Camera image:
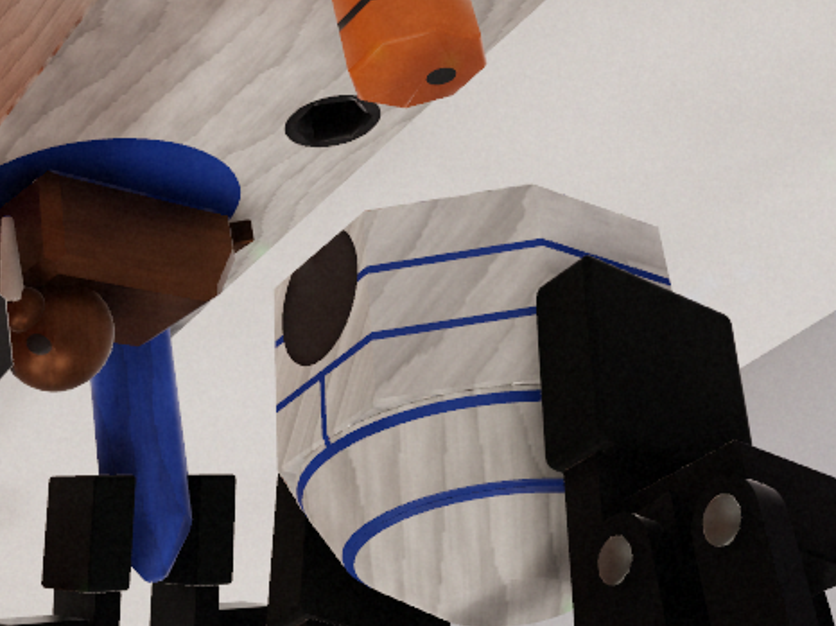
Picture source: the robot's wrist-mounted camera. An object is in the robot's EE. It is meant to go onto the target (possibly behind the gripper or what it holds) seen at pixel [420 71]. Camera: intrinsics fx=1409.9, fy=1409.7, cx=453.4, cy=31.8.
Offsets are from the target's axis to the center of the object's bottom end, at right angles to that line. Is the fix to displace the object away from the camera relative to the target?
No
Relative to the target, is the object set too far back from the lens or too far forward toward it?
Too far back from the lens, 2.2 mm.
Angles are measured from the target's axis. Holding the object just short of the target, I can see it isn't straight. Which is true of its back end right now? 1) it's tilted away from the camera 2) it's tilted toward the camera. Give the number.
2
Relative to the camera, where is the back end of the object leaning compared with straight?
Toward the camera
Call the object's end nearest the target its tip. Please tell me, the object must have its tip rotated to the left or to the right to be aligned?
To the left.
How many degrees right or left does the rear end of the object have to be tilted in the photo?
7° right.
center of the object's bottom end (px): (475, 293)
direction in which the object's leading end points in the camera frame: [-0.10, -0.77, 0.63]
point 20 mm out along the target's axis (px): (462, 232)
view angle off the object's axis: 61 deg
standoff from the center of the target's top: 25.9 mm
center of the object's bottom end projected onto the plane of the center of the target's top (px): (421, 82)
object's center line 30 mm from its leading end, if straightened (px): (552, 596)
